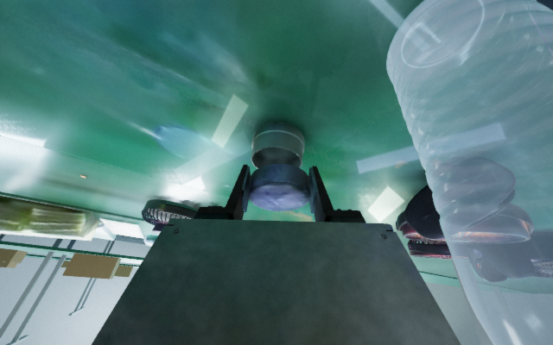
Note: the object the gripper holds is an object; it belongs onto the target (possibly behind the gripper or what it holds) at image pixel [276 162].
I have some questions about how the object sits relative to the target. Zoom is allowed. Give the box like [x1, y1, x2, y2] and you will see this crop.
[230, 110, 340, 220]
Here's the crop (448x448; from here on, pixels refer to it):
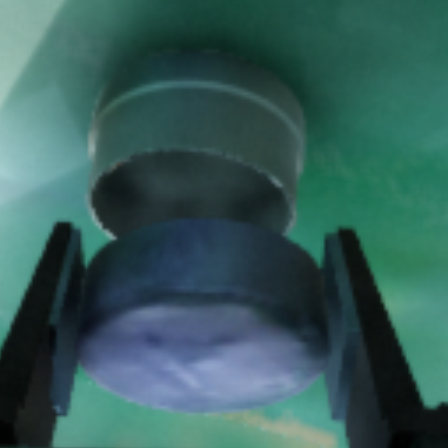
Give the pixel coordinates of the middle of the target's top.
(191, 211)
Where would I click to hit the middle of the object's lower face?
(203, 292)
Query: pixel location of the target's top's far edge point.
(187, 263)
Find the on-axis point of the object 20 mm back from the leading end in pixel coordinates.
(201, 361)
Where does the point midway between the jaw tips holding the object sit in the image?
(203, 274)
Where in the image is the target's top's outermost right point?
(297, 220)
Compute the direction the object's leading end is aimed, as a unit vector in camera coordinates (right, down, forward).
[0.03, -0.81, 0.58]
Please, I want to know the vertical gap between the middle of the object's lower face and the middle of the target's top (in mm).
25 mm
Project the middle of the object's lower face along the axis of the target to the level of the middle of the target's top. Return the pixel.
(209, 210)
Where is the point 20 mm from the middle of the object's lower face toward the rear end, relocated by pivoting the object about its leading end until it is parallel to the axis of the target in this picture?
(197, 364)
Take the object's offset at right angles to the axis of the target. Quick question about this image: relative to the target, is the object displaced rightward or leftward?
It's displaced rightward.
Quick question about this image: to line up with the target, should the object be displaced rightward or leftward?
It should be displaced leftward.
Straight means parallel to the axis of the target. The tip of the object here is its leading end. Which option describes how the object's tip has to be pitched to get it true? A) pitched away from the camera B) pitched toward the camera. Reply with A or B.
B
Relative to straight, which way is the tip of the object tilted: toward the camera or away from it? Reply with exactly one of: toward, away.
away
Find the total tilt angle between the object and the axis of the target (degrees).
6°
